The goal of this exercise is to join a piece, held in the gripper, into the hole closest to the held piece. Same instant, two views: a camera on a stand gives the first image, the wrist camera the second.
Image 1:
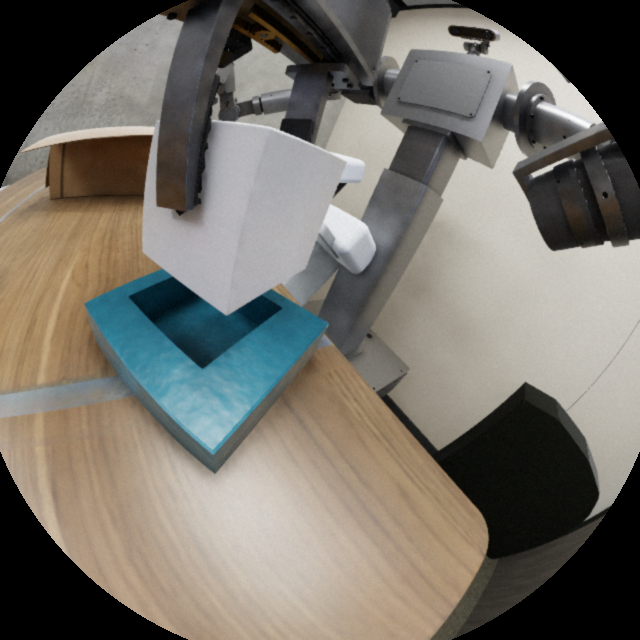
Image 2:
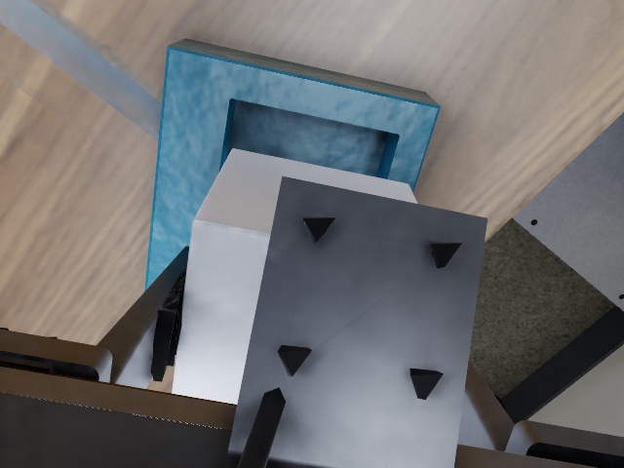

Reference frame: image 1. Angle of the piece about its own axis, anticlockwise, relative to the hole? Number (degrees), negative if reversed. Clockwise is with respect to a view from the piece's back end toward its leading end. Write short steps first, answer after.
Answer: Across its leading end, its midline runs from (189, 238) to (274, 287)
Matched to the hole, that would run from (189, 238) to (274, 287)
So it's rolled about 0°
=> 0

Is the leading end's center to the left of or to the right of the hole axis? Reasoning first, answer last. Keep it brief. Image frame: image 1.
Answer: Leading end at (225, 259), hole at (205, 301)
Gap along the axis ≈ 30.6 mm
Pushed straight in, it lands at (219, 305)
Its miss has a component of 13.9 px to the right
Scale that way ≈ 1.63 px/mm
Offset = 13.9 / 1.63 = 8.5 mm
=> right

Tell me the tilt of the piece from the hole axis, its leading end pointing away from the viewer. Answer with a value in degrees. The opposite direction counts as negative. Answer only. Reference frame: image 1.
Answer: 0
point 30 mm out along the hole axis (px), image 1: (210, 256)
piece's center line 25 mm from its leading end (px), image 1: (234, 214)
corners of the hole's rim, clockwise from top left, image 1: (128, 296), (209, 262), (283, 308), (202, 369)
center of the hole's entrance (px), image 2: (298, 196)
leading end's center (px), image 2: (304, 245)
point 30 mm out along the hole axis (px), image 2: (297, 224)
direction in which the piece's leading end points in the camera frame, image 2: [0.01, -0.42, 0.91]
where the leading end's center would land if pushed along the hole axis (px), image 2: (305, 214)

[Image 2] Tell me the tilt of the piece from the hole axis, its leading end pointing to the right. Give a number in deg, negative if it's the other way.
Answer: 1

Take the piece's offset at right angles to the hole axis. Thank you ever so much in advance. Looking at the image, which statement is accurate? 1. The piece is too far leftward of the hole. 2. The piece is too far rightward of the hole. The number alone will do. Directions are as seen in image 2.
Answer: 2

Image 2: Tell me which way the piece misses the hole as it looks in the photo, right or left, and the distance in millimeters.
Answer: Right, 3.0 millimeters
